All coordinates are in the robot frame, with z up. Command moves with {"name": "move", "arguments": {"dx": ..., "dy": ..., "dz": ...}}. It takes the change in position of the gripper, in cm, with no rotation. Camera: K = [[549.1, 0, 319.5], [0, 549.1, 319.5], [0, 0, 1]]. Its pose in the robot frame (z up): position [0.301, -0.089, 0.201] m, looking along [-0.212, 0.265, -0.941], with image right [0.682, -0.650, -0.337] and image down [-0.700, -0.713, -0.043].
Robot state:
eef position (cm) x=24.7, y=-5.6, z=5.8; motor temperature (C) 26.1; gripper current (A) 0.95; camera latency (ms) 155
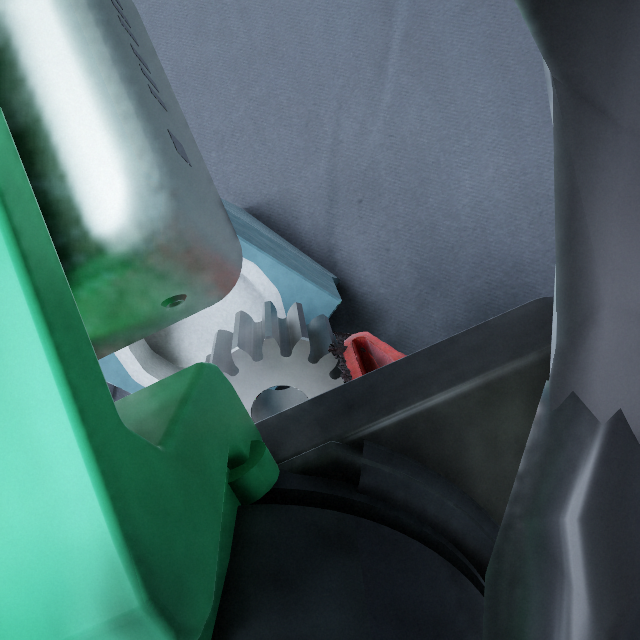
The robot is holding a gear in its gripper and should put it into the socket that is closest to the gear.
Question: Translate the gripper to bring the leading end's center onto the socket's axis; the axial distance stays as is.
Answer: {"name": "move", "arguments": {"dx": -1.3, "dy": 1.7, "dz": 1.3}}
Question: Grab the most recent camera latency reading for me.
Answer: 155 ms
